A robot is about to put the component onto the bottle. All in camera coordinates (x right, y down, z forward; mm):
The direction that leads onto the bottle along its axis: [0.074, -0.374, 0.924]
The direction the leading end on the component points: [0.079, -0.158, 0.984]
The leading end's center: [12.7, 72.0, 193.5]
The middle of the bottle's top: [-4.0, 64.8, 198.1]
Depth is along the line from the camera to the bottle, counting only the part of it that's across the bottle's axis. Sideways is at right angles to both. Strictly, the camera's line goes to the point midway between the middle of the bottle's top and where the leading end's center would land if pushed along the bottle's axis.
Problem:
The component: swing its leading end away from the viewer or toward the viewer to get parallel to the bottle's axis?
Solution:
Toward

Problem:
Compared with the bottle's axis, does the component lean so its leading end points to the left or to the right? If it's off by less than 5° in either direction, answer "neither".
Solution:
neither

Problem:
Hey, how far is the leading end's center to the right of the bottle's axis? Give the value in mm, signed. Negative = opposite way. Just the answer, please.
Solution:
+17

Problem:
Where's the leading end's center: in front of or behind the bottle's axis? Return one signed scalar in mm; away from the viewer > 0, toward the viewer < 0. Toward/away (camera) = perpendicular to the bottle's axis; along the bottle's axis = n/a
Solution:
+4
